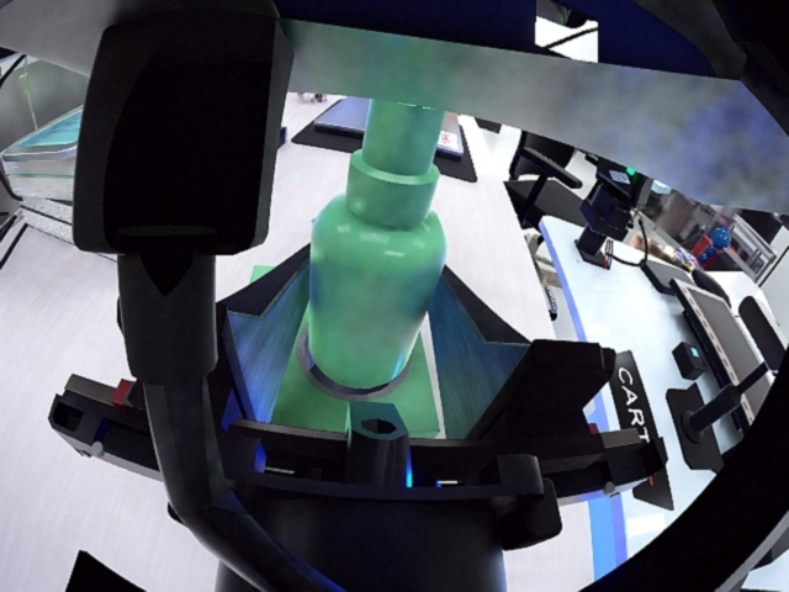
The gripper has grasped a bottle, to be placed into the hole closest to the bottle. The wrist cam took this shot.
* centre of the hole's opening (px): [354, 350]
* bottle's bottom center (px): [359, 347]
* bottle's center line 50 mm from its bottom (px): [374, 266]
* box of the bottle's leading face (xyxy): [310, 311, 406, 389]
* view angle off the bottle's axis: 36.9 deg
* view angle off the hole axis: 35.8 deg
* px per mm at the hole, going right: 2.1
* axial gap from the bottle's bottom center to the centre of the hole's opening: 3 mm
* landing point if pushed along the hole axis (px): [358, 350]
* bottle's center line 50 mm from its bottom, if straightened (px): [374, 266]
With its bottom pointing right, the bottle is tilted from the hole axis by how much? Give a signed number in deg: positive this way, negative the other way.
+0.2
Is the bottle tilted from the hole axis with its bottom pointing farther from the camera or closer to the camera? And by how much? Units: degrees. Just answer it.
closer, 0.3 deg
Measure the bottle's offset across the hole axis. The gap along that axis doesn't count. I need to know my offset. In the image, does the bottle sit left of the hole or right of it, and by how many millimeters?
Right of it, 2 mm
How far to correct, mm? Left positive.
2 mm
